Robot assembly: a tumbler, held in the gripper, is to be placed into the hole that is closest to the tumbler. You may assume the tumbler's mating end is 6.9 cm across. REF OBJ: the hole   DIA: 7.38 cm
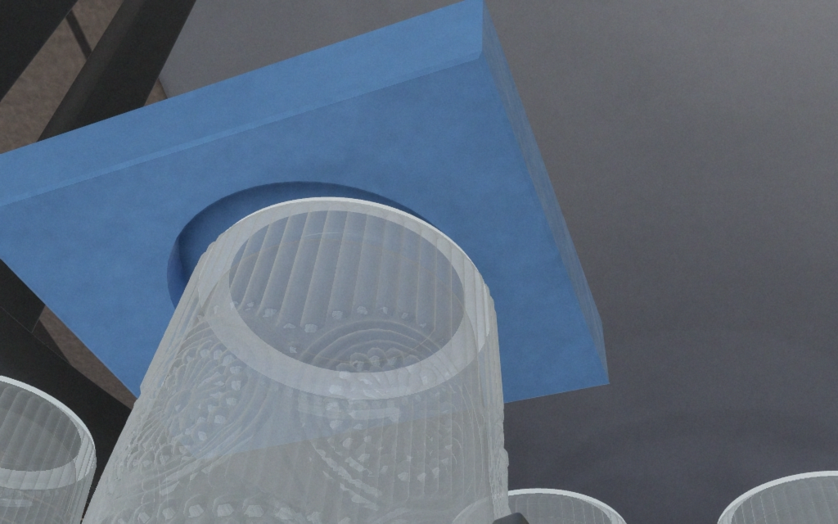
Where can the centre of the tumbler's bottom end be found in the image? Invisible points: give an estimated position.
(346, 298)
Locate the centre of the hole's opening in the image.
(323, 302)
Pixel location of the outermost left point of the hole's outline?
(166, 276)
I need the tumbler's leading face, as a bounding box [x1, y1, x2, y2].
[208, 192, 486, 383]
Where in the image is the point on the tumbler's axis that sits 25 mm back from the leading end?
(331, 386)
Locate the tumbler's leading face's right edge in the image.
(482, 322)
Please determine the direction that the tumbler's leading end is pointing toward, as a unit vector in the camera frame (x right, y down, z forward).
[0.07, -0.70, 0.71]
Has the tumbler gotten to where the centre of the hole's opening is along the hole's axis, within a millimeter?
No
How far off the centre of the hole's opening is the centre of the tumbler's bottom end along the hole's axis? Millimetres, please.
4.1 mm
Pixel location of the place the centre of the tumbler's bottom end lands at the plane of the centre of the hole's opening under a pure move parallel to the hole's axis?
(349, 285)
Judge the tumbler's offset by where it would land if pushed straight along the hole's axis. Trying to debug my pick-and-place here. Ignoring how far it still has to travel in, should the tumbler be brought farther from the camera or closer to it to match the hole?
Farther
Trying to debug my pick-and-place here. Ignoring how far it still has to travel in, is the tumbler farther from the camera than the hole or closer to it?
Closer
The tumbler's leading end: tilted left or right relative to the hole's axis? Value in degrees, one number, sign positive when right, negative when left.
0.6
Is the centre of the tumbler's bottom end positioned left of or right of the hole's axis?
Right
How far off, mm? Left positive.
-5.3 mm
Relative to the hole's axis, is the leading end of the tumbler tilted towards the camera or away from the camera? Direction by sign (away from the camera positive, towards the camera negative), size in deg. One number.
-0.8
